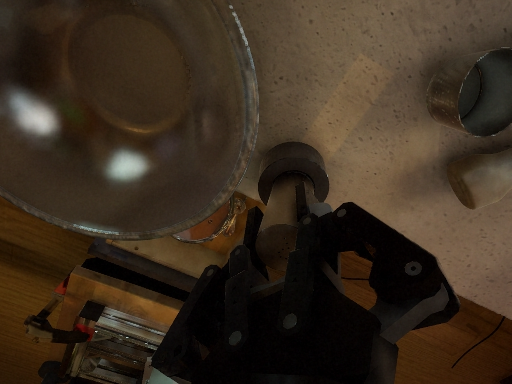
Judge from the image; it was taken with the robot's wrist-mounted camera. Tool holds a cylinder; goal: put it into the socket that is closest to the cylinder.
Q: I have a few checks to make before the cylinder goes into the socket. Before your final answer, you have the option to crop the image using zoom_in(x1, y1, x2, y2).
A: zoom_in(200, 90, 400, 290)
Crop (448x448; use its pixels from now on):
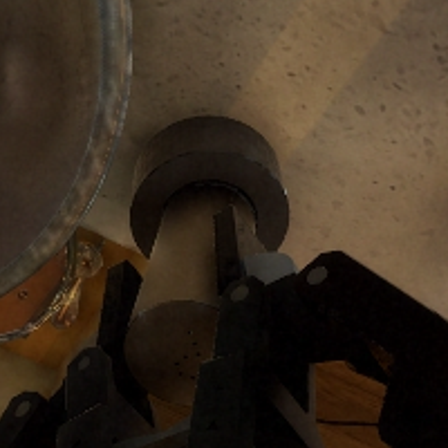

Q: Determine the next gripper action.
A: Swing the cylinder's back end 5° right and 9° away from the camera, pivoting on its leading end. Shift the cylinder 2 mm away from the camera. Then guide it straight in.

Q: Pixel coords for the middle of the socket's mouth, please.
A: [209, 221]

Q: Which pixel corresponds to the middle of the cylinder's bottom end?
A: [208, 225]

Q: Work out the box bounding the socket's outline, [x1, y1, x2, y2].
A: [160, 179, 258, 260]

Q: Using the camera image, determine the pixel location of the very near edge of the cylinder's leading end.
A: [206, 180]

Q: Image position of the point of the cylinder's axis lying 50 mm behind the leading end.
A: [197, 296]

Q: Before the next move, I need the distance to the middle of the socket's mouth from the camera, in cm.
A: 25.7 cm

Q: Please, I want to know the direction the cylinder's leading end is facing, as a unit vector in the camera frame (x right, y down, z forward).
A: [0.17, -0.41, 0.89]

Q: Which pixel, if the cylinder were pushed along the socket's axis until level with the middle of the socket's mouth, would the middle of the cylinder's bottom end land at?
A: [208, 217]

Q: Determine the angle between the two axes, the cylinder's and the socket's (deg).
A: 11°
